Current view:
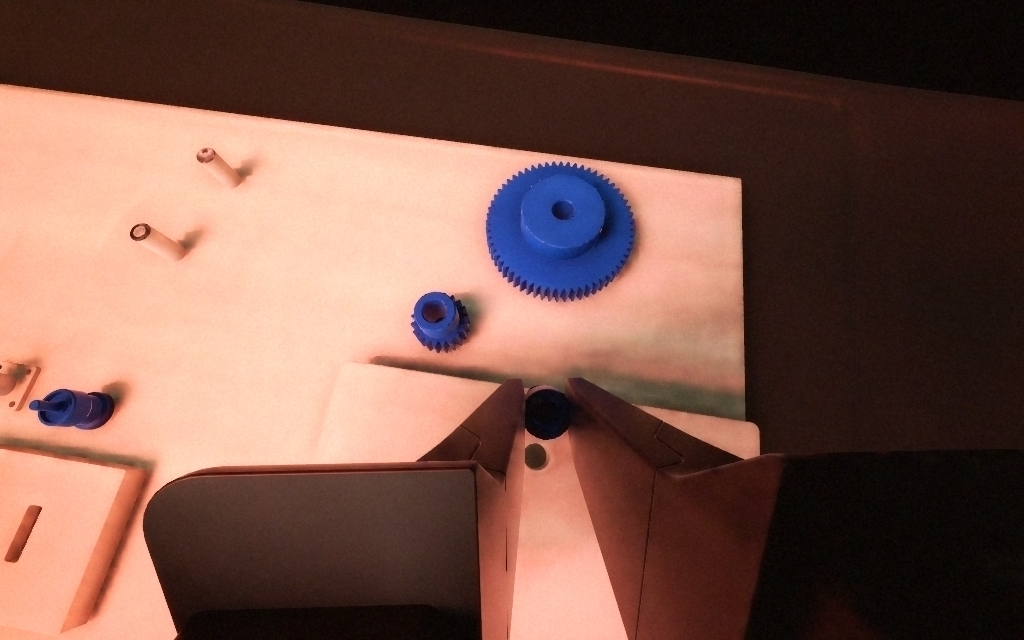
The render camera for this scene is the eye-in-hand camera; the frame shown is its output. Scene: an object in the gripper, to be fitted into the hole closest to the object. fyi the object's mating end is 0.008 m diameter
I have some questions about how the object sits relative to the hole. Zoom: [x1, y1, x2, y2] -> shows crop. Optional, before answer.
[400, 300, 630, 530]
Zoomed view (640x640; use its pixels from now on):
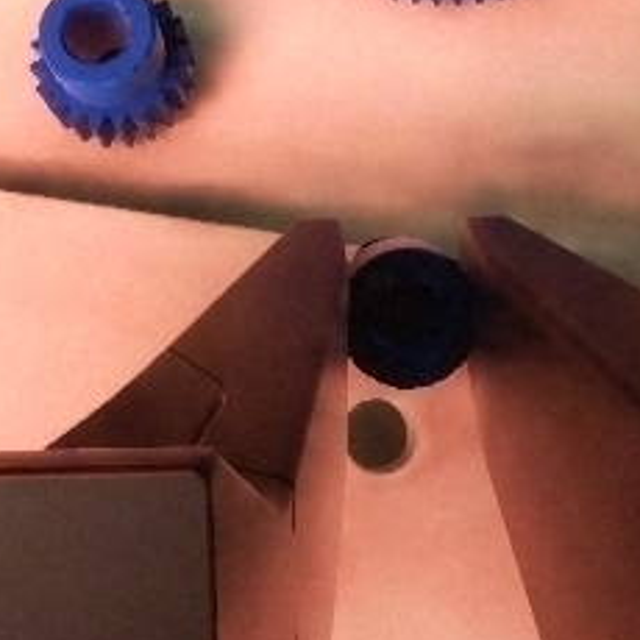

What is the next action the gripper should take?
Tilt the object's tail end 15.1° up in the image, pivoting on its leading end. Shift the object 17.3 mm down in the image. Then guide it straight in.

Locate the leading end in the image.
(384, 273)

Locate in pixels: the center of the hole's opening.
(380, 434)

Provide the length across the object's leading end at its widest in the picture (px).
73 px

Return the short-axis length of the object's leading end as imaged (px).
71 px

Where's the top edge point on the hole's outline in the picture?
(379, 395)

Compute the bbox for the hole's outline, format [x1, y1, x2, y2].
[344, 396, 417, 472]

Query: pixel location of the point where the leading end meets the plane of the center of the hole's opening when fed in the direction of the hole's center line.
(375, 289)
